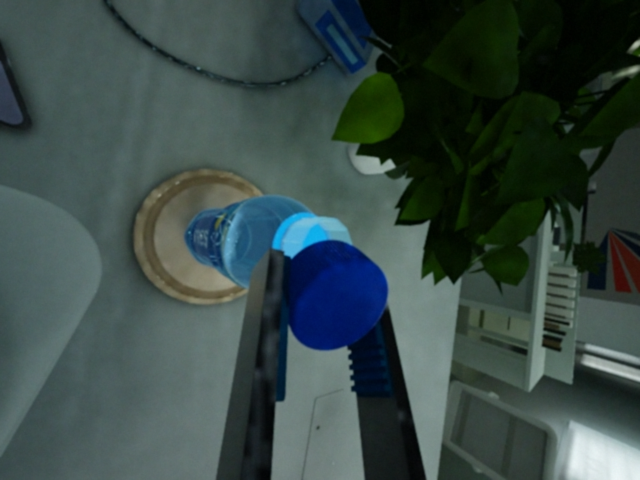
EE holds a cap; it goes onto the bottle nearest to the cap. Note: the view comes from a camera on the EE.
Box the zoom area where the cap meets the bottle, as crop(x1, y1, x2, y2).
crop(200, 160, 400, 360)
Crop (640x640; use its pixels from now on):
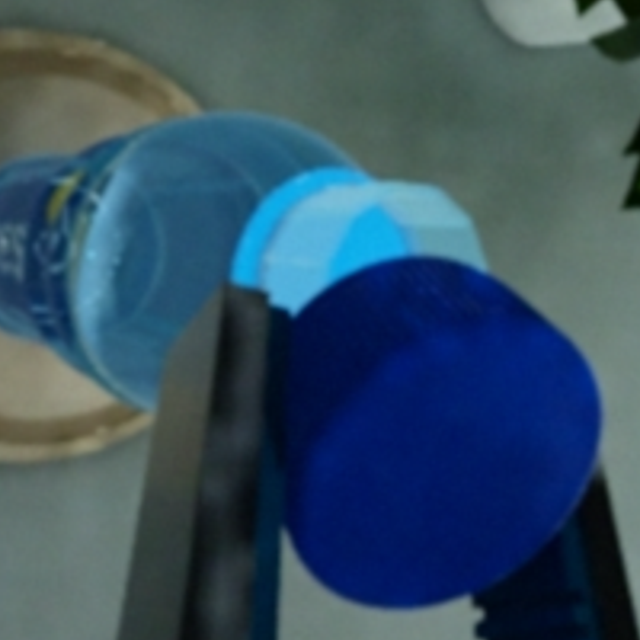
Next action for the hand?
Swing the cap's tail end 22° toward the top of the picture and 11° to the far side, pivoting on its leading end. Move the cap 14 mm toward the top of the picture and 8 mm to the far side. Then guide it straight on.
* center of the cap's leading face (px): [395, 387]
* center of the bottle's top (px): [409, 294]
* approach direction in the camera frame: [-0.63, -0.05, 0.77]
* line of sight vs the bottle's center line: 42°
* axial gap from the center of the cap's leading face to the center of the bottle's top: 10 mm
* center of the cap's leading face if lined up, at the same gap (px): [453, 300]
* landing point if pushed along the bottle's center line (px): [353, 375]
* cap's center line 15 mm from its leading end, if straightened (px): [473, 409]
